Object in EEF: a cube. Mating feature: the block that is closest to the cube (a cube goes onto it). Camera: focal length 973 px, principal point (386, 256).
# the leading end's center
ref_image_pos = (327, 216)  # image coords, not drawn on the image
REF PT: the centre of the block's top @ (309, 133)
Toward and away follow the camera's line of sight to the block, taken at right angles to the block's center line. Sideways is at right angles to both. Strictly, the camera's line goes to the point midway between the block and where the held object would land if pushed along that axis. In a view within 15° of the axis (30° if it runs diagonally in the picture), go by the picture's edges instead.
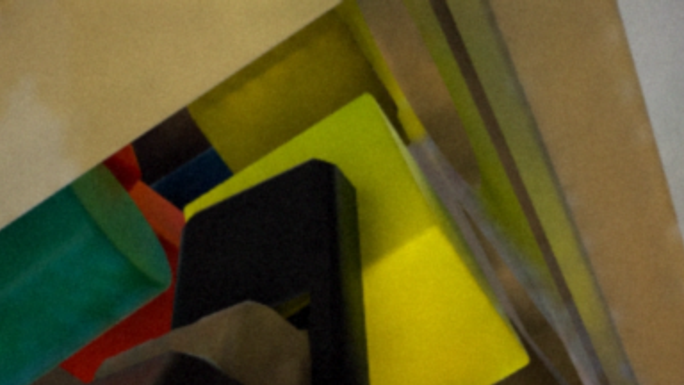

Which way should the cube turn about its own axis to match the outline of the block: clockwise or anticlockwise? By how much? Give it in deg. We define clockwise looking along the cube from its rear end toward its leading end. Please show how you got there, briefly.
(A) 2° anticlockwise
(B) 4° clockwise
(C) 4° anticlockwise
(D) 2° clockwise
Across its leading end, its midline runs from (241, 269) to (416, 161)
Matched to the block, that would run from (238, 265) to (419, 166)
So it's rolled about 4° anticlockwise
Answer: B

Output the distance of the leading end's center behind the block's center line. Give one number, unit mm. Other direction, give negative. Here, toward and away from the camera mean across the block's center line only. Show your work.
Leading end at (327, 216), block at (309, 133)
Gap along the axis ≈ 28.9 mm
Pushed straight on, it lands at (270, 120)
Its miss has a component of 30.9 px toward the viewer
Scale that way ≈ 5.06 px/mm
Offset = 30.9 / 5.06 = 6.1 mm
Answer: -6.1

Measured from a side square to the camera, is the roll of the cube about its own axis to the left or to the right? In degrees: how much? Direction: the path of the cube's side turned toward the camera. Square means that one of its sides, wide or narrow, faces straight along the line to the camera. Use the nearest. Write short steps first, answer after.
Across its leading end, its midline runs from (241, 269) to (416, 161)
Square to the camera, that would run from (230, 253) to (424, 179)
So it's rolled about 14° to the left
Answer: left, 14°

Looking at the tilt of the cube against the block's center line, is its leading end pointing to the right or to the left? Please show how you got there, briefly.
Leading end at (327, 216)
20 mm back along its center line: (363, 310)
If it were straight, that would be at (378, 301)
The difference has a component of 17.8 px to the left
At about 7.81 px/mm, that's 17.8 / 7.81 = 2.3 mm
Its rear end leans asin(2.3 / 20) = 7° that way, so its leading end points to the right
Answer: right

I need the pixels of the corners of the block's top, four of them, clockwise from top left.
(190, 119), (345, 18), (414, 145), (277, 234)

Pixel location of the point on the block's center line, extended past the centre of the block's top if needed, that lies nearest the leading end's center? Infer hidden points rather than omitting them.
(370, 227)

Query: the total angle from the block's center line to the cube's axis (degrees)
7°
